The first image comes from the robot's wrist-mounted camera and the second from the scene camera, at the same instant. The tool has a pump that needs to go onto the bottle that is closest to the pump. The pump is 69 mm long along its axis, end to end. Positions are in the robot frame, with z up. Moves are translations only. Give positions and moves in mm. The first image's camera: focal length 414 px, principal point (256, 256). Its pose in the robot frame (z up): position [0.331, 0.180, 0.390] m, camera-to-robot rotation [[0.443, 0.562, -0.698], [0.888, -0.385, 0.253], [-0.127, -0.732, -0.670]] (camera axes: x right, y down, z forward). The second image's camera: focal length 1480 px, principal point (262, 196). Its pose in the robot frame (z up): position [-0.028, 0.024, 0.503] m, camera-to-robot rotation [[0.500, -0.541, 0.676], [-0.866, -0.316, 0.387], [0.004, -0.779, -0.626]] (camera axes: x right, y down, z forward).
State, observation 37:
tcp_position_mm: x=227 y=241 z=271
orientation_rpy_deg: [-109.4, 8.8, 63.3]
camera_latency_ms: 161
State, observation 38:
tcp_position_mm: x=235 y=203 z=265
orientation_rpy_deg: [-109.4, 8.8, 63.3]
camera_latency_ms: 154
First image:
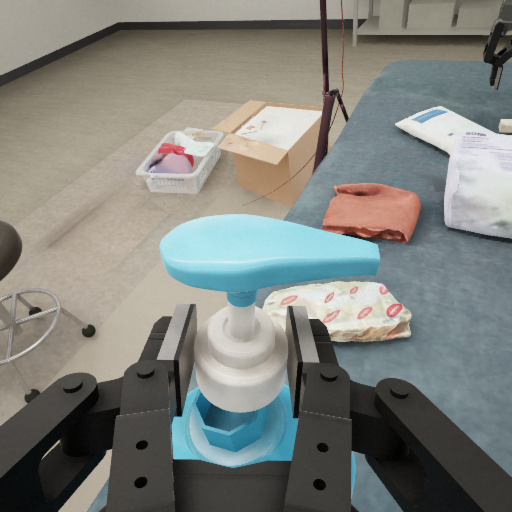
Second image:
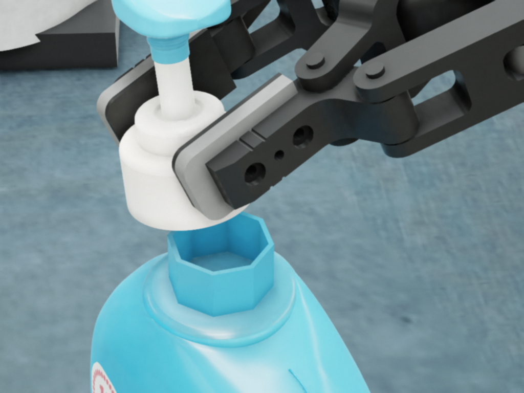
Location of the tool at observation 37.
x=227 y=241 z=271

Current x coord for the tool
235 mm

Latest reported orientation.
[-109.4, 8.8, 63.3]
